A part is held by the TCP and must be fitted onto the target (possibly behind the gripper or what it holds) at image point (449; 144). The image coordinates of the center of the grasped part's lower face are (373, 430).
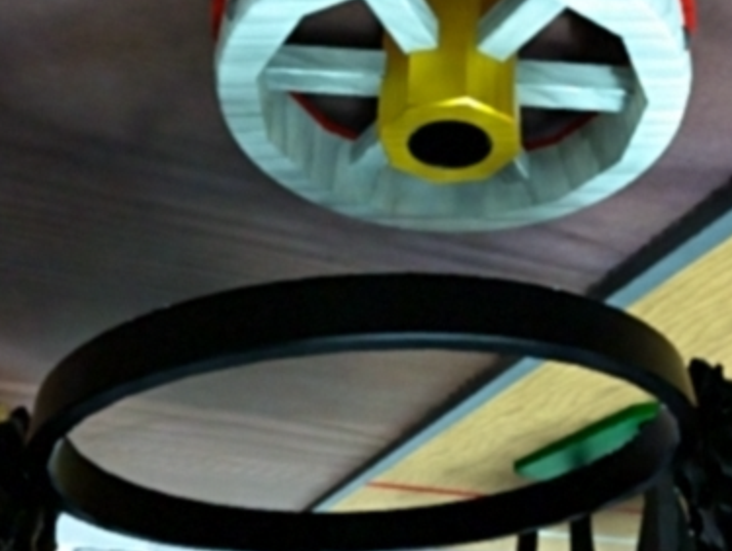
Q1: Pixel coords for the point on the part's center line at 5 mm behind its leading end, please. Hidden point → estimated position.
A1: (374, 473)
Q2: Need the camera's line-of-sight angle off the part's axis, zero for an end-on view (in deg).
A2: 70
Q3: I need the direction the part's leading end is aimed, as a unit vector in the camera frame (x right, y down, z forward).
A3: [-0.07, -0.83, 0.56]
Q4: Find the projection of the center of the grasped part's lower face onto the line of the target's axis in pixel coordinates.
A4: (444, 429)
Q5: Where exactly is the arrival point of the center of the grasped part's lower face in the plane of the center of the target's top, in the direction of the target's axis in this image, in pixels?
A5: (390, 148)
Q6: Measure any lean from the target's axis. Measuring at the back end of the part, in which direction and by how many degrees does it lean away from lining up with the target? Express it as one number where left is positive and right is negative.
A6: -5°
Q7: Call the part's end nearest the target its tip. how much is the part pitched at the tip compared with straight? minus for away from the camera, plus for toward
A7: -5°
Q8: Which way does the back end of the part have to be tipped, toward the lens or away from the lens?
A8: Away from the lens
